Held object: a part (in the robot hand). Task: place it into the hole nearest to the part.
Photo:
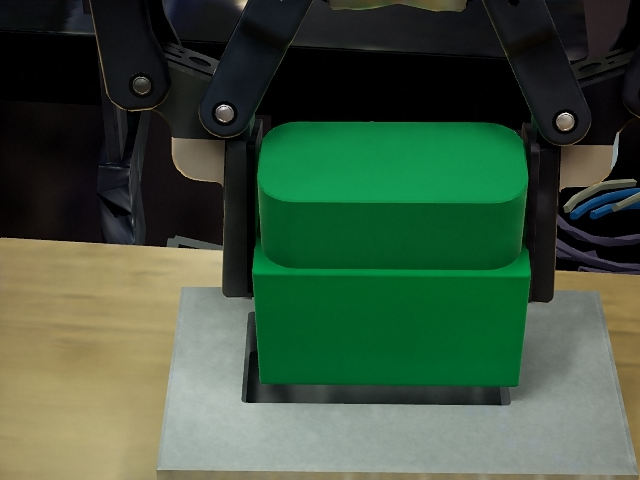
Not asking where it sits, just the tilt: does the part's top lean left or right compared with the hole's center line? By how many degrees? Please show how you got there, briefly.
Bottom at (388, 339)
50 mm back along its center line: (391, 187)
If it were straight, that would be at (395, 175)
The difference has a component of 3.3 px left
At about 4.39 px/mm, that's 3.3 / 4.39 = 0.8 mm
Its top leans asin(0.8 / 50) = 1° that way, so its bottom points right
Final answer: left, 1 degree
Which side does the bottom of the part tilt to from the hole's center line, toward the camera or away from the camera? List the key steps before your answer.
Bottom at (388, 339)
50 mm back along its center line: (391, 187)
If it were straight, that would be at (395, 175)
The difference has a component of 11.4 px toward the camera
At about 2.55 px/mm, that's 11.4 / 2.55 = 4.5 mm
Its top leans asin(4.5 / 50) = 5° that way, so its bottom points away from the camera
Final answer: away
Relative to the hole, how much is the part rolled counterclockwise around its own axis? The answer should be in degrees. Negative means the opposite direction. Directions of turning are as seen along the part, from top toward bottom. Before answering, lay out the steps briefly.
Across its bottom, its midline runs from (263, 337) to (514, 340)
Matched to the hole, that would run from (263, 339) to (514, 338)
So it's rolled about 1° clockwise
Final answer: -1
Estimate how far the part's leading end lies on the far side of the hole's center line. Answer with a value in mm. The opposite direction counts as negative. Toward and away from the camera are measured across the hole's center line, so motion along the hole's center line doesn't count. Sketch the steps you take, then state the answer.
Bottom at (388, 339), hole at (374, 356)
Gap along the axis ≈ 6.5 mm
Pushed straight in, it lands at (387, 358)
Its miss has a component of 1.2 px toward the camera
Scale that way ≈ 2.67 px/mm
Offset = 1.2 / 2.67 = 0.4 mm
Final answer: -0.4
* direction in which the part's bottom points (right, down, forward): [0.02, 0.73, 0.68]
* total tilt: 5 degrees
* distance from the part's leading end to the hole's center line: 3.3 mm
